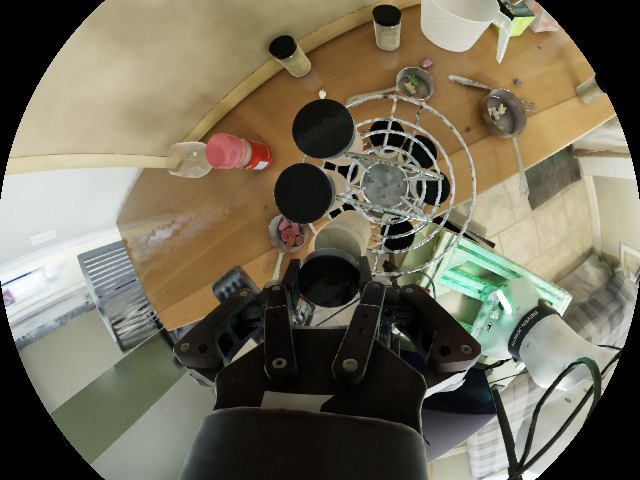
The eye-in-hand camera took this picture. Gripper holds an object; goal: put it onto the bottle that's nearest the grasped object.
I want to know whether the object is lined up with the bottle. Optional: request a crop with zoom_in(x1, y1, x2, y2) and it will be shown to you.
zoom_in(270, 190, 420, 340)
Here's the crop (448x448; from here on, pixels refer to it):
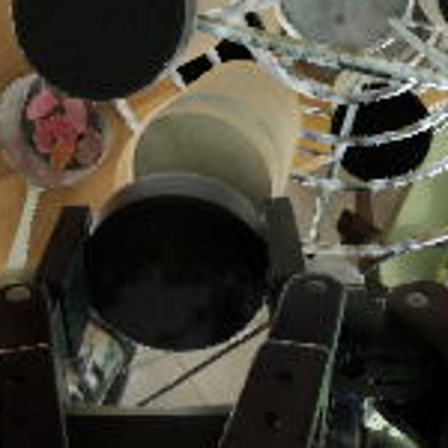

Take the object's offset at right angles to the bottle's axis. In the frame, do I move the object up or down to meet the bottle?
up

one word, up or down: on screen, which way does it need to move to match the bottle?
up

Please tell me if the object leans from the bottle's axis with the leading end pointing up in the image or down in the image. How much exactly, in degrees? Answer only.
Up, 9 degrees

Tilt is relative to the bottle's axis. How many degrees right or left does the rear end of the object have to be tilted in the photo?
10° left.

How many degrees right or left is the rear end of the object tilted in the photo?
10° right.

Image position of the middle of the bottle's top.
(202, 176)

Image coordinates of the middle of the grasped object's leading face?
(178, 253)

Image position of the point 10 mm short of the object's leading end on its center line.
(175, 276)

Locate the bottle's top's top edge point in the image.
(204, 106)

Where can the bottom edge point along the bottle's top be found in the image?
(200, 242)

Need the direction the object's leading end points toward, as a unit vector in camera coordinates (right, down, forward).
[0.09, -0.40, 0.91]

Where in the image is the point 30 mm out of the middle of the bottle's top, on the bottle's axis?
(175, 215)

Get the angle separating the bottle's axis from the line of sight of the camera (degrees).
20 degrees

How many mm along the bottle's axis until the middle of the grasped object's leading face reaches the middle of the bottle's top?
17 mm

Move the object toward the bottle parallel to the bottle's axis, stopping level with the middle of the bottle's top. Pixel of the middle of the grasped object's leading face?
(192, 229)
